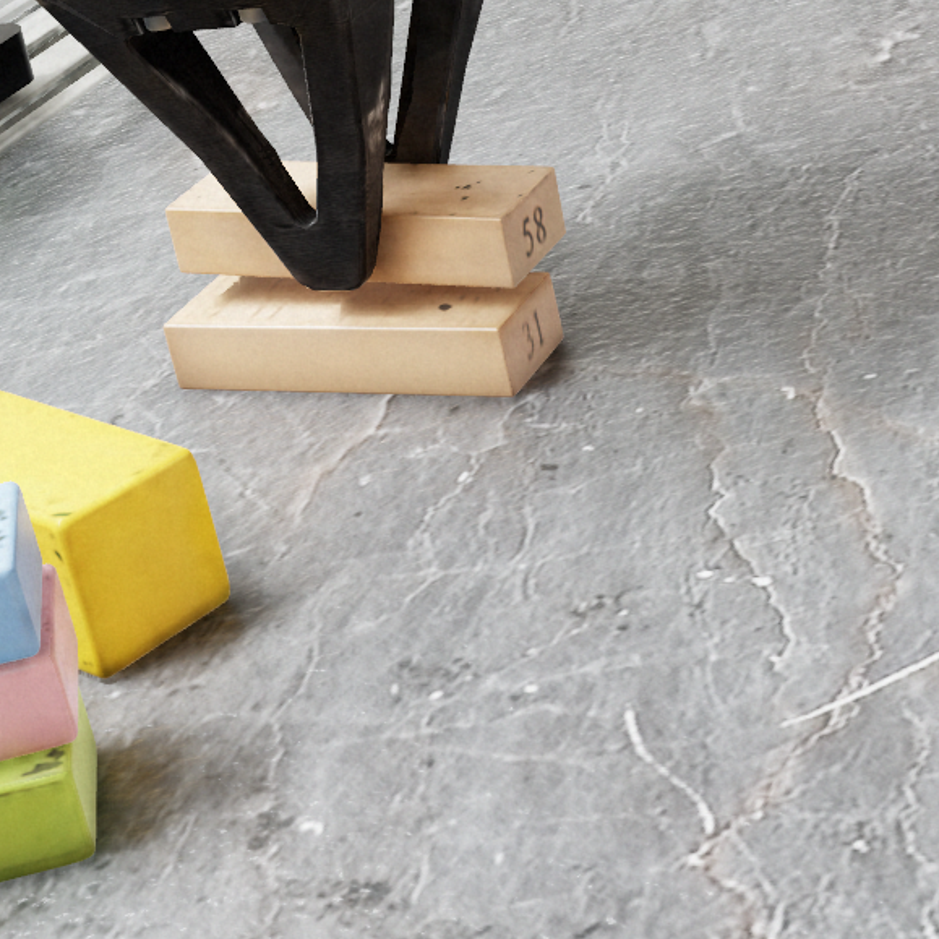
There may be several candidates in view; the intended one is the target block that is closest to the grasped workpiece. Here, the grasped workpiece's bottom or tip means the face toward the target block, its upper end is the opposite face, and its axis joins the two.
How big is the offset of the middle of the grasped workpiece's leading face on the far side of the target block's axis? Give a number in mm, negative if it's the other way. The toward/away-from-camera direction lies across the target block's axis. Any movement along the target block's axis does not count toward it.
4.6
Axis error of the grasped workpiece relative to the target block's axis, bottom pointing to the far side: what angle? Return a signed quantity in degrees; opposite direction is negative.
1
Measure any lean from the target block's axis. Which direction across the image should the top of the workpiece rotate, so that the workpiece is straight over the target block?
Left
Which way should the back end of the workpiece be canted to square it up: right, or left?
It should be canted left.
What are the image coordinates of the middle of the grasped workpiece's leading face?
(370, 254)
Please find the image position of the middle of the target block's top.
(352, 298)
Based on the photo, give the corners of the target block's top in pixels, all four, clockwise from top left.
(158, 326), (221, 270), (553, 269), (499, 329)
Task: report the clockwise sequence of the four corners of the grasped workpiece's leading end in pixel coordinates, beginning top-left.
(179, 274), (240, 223), (567, 234), (514, 289)
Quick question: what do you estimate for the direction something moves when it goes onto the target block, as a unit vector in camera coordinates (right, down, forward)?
[0.22, 0.92, 0.34]
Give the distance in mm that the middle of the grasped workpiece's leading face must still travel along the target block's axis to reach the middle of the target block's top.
6.3 mm
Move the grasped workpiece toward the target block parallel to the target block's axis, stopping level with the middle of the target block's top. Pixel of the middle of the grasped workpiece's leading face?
(377, 283)
